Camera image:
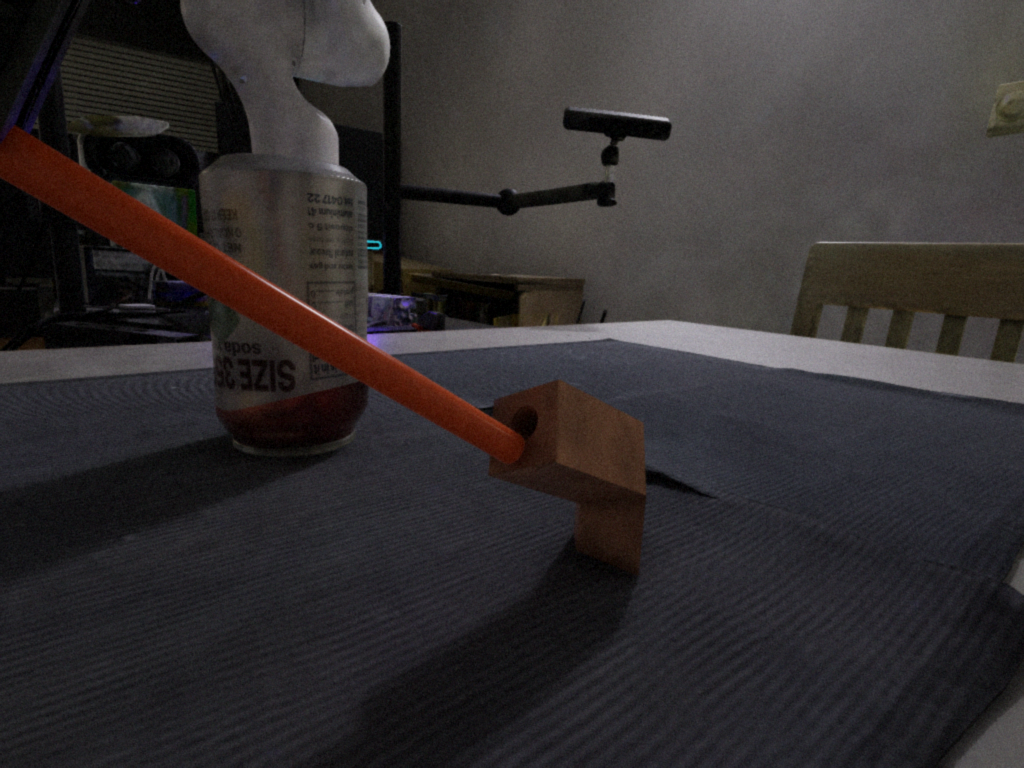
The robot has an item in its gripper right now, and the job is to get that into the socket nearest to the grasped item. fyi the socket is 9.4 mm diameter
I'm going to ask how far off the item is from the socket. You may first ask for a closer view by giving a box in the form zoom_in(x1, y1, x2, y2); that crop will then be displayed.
zoom_in(430, 350, 610, 530)
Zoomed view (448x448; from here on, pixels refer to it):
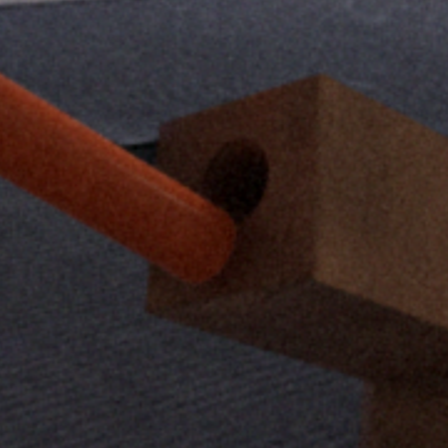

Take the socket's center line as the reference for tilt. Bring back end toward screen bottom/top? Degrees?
Toward screen bottom, 8°

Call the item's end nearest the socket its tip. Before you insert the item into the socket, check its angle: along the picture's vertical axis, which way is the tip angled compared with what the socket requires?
Down

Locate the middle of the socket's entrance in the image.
(233, 181)

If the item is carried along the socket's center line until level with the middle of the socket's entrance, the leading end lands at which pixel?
(217, 251)

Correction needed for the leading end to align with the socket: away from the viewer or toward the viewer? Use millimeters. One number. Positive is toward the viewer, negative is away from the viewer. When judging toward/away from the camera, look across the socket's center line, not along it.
-1.4

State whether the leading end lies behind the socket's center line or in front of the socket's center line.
In front

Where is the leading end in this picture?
(208, 248)

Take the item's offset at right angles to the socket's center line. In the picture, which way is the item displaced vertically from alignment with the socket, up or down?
Down

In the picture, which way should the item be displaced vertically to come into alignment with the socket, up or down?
Up

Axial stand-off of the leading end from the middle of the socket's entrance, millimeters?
1.3 mm

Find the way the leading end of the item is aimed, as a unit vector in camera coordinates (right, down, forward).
[0.71, 0.48, 0.52]

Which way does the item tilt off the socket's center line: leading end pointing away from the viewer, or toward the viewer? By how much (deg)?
Toward, 8°

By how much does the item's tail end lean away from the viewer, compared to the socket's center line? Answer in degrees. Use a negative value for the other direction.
+8
